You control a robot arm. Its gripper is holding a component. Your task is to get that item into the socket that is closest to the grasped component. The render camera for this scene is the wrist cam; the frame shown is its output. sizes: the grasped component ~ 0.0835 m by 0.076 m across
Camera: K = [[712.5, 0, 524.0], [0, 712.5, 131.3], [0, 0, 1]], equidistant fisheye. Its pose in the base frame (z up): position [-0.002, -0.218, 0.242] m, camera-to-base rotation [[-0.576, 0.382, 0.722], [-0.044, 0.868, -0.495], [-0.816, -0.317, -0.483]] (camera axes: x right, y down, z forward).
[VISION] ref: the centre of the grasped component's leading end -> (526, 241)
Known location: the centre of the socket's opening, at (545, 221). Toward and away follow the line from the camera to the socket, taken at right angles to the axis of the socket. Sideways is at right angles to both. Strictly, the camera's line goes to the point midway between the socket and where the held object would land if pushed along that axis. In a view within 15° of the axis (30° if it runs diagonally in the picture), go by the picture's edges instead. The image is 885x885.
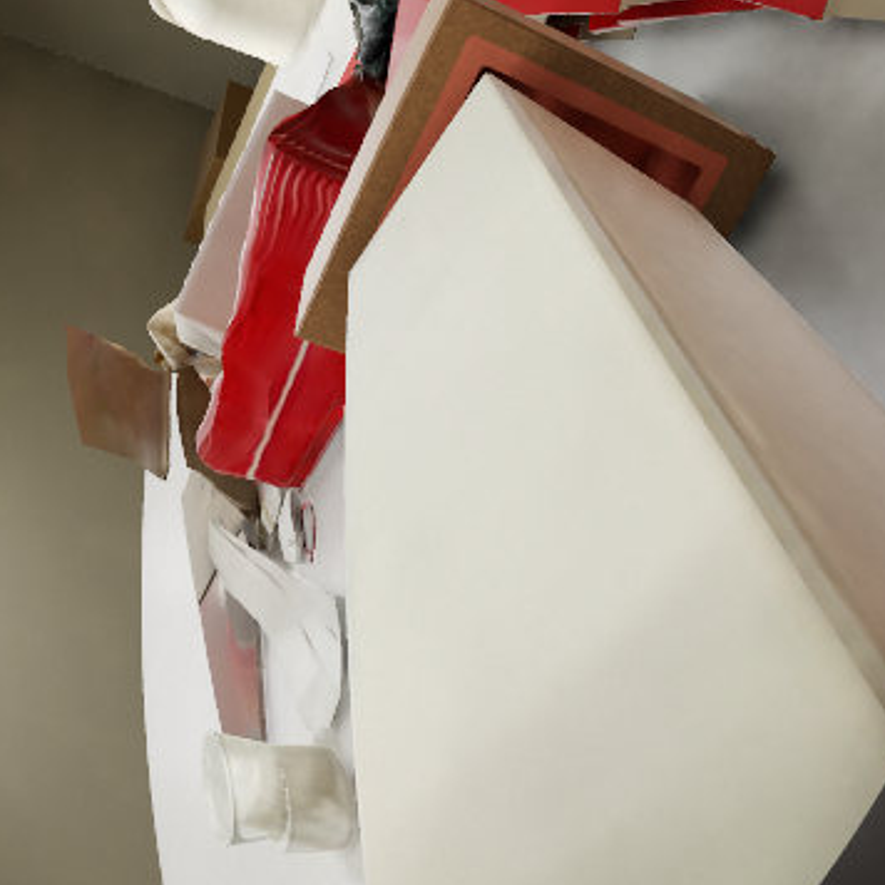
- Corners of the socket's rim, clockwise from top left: (483, 63), (703, 168), (595, 347), (379, 273)
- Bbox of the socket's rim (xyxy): [379, 63, 703, 347]
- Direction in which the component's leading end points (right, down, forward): [-0.20, -0.31, 0.93]
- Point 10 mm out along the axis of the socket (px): (552, 235)
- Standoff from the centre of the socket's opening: 13.0 mm
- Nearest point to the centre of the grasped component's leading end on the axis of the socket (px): (554, 239)
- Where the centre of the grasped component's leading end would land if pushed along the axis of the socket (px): (518, 223)
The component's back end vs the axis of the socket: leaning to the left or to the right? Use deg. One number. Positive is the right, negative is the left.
0.5
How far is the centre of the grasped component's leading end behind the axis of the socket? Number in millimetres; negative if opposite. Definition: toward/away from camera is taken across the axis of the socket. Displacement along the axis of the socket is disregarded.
-3.4
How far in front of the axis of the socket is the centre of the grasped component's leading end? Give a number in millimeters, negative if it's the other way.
3.4
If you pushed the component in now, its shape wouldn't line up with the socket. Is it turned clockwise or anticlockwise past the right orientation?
It's turned clockwise past it.
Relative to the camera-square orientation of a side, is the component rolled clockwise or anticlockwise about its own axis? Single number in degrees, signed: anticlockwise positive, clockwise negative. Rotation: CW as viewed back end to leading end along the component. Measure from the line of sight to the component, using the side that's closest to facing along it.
33.3
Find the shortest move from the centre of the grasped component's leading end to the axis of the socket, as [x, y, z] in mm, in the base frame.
[-4.1, -1.6, -7.8]
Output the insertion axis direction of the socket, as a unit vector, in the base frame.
[0.66, -0.72, -0.20]
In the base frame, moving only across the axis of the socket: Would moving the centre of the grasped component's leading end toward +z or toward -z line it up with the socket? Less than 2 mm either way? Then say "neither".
-z
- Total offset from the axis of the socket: 8.9 mm
